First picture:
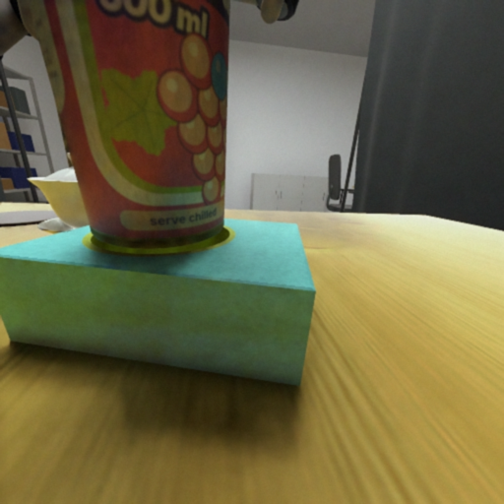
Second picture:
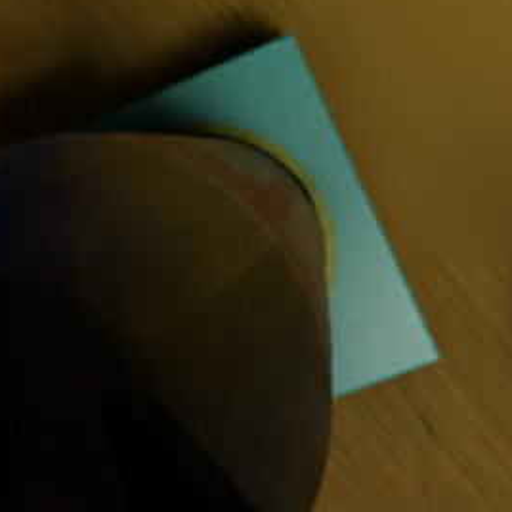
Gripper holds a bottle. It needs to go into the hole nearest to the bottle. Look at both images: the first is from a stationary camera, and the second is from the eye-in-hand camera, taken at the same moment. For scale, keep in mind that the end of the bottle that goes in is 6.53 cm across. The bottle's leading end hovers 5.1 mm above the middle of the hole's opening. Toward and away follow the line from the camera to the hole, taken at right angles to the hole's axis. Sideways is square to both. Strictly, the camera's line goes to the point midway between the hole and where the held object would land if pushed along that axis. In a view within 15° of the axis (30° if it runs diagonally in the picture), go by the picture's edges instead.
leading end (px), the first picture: [163, 223]
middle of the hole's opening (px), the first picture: [167, 232]
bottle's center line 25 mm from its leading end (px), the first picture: [158, 175]
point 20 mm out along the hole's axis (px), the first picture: [164, 195]
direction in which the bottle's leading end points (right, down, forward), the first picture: [-0.07, 0.89, 0.44]
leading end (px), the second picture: [208, 251]
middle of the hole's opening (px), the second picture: [205, 250]
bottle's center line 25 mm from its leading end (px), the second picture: [195, 263]
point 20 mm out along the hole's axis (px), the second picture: [202, 266]
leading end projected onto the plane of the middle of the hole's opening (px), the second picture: [208, 247]
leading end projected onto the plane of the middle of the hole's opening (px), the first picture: [164, 232]
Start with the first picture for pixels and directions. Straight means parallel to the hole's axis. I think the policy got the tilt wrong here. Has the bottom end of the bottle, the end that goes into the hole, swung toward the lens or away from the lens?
away
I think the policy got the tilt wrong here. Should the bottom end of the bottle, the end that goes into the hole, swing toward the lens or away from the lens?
toward
